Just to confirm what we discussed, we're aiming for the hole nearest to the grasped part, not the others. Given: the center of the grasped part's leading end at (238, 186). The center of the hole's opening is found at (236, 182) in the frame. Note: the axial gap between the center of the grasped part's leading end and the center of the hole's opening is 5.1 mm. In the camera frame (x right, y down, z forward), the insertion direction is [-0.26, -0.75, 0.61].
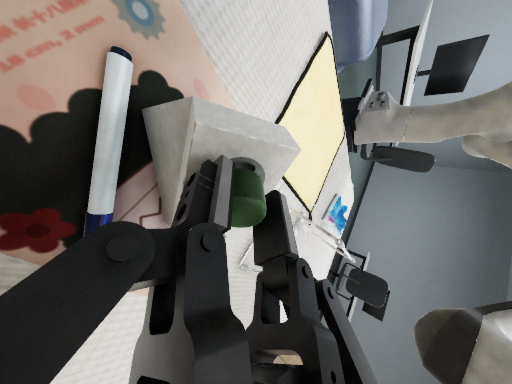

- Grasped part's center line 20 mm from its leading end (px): (237, 215)
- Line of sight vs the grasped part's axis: 47°
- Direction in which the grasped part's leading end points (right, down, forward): [-0.05, -0.76, 0.65]
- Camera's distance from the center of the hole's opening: 10.4 cm
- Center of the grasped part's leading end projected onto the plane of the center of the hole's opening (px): (236, 180)

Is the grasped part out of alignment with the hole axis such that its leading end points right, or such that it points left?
Right

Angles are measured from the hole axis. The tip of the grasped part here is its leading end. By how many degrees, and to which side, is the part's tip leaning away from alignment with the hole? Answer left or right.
12 degrees, right
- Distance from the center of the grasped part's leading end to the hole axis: 1.6 mm
